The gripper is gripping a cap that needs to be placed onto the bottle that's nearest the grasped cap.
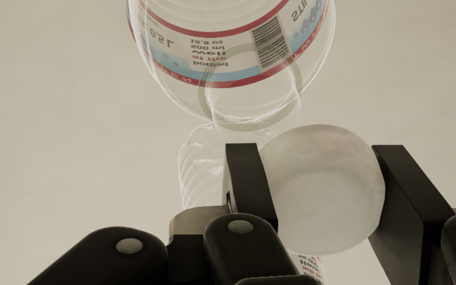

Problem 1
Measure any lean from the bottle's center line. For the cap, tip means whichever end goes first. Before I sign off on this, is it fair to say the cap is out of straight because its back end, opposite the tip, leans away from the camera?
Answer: No

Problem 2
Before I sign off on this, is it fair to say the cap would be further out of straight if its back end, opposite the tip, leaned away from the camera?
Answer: No
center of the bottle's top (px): (257,112)
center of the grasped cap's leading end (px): (312,176)
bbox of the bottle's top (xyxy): [212, 75, 301, 146]
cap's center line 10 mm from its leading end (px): (320,206)
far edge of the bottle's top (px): (268,144)
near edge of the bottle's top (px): (245,77)
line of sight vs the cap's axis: 39°
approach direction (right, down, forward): [-0.08, -0.56, 0.83]
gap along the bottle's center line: 28 mm
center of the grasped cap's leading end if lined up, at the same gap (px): (279,186)
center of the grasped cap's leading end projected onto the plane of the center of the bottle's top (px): (286,103)
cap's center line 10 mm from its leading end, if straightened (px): (324,208)
